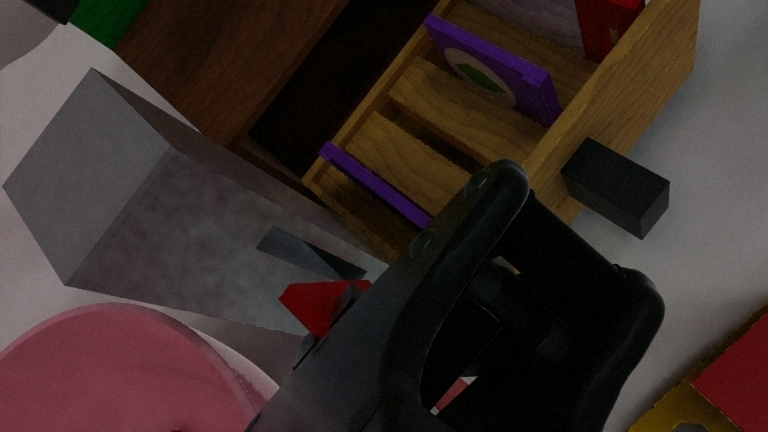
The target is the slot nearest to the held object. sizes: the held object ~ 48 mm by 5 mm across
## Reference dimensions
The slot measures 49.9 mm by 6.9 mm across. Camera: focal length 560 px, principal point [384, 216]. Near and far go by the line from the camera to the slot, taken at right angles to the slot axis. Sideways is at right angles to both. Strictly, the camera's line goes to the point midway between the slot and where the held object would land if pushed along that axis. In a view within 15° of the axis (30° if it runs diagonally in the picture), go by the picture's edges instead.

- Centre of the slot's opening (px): [319, 261]
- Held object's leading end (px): [328, 287]
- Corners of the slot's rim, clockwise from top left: [272, 225], [367, 271], [354, 288], [254, 248]
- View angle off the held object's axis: 72°
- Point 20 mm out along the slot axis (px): [367, 307]
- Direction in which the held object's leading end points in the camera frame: [-0.71, -0.62, 0.32]
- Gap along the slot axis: 0.6 cm
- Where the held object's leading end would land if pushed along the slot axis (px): [314, 273]

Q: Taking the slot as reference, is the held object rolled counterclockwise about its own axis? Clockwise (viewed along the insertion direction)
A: Yes

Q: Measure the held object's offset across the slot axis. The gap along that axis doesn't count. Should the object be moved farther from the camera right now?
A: No

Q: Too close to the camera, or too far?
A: Too far.

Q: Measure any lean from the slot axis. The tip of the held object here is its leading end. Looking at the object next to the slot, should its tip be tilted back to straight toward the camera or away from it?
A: Its tip should be tilted back away from the camera.

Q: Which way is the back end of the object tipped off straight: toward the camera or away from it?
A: The back end is tipped away from the camera.
